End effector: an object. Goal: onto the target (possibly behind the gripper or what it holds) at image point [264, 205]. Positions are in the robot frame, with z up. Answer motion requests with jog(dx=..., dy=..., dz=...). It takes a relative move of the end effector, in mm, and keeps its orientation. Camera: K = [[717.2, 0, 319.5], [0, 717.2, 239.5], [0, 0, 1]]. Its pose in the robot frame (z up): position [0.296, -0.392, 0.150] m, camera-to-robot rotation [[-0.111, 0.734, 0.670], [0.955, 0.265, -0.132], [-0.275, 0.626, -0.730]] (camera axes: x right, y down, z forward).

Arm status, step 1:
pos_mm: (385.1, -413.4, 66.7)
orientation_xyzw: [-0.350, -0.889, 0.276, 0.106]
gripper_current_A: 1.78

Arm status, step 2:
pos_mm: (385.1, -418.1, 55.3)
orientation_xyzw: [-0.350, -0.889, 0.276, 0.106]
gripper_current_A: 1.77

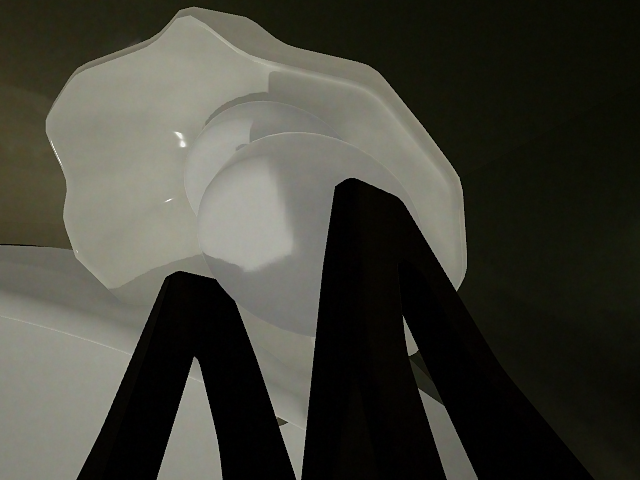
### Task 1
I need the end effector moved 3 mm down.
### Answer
jog(dx=0.0, dy=0.0, dz=-3.0)

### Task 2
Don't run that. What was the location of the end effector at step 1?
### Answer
(385.1, -413.4, 66.7)

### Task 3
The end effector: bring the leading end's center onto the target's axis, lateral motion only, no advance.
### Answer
jog(dx=15.3, dy=-16.9, dz=0.0)
